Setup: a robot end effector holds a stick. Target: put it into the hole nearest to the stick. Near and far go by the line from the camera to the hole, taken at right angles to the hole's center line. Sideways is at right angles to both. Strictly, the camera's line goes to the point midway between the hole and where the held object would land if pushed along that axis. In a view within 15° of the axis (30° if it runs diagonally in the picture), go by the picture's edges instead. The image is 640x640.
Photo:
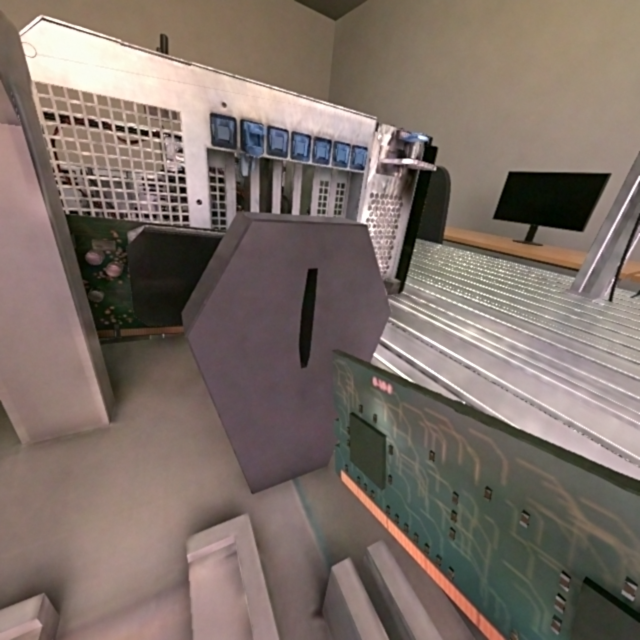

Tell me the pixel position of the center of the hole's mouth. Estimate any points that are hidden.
[306, 322]

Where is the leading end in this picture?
[336, 413]

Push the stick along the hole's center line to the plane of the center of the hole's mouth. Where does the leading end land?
[293, 354]

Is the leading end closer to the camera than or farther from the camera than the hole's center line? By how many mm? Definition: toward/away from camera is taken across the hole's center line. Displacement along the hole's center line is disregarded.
farther, 6.2 mm

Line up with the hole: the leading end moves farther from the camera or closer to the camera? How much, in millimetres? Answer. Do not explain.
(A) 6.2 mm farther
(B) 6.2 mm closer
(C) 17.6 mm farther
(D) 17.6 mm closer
B

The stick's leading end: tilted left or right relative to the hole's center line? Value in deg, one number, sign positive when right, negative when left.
-13

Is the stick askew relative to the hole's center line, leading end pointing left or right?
left

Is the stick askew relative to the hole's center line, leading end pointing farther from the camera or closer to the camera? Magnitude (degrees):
farther, 9°

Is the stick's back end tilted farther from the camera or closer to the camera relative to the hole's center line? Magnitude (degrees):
closer, 9°
